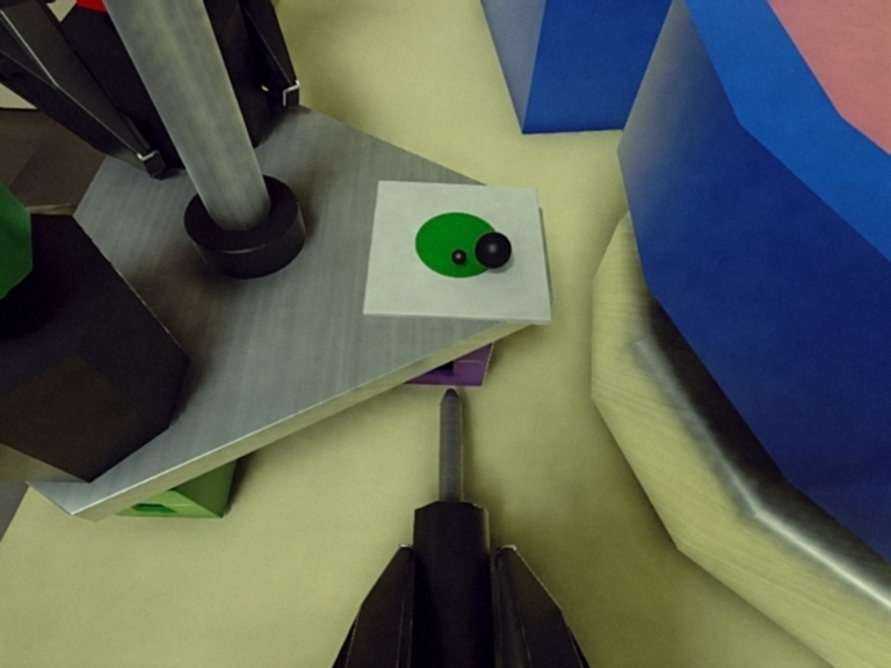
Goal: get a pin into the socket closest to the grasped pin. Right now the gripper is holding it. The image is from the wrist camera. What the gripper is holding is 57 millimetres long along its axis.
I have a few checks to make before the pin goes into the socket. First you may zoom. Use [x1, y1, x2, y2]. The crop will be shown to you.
[370, 330, 590, 550]
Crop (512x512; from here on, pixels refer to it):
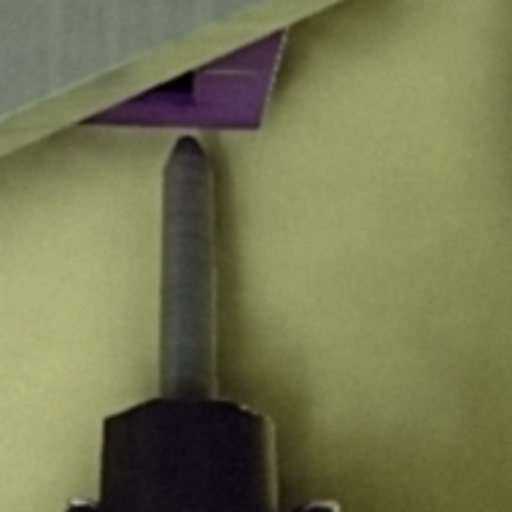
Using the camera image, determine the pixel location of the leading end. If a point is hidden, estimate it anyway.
(187, 138)
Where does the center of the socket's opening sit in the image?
(163, 84)
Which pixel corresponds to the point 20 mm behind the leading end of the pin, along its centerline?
(187, 325)
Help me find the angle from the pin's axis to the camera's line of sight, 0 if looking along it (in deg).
56
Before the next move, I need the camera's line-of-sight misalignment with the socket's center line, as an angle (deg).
63
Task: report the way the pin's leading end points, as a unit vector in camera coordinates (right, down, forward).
[0.01, -0.76, 0.66]
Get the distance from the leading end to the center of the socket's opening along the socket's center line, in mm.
5
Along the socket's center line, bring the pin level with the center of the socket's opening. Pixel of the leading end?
(188, 93)
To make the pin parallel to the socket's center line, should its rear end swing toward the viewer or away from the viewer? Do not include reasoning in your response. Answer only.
Away
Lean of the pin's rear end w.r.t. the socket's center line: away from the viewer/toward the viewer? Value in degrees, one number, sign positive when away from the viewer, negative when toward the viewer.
-10
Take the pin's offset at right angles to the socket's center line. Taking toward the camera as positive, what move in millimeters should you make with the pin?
2 mm
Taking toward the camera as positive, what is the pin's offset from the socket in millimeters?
-2 mm
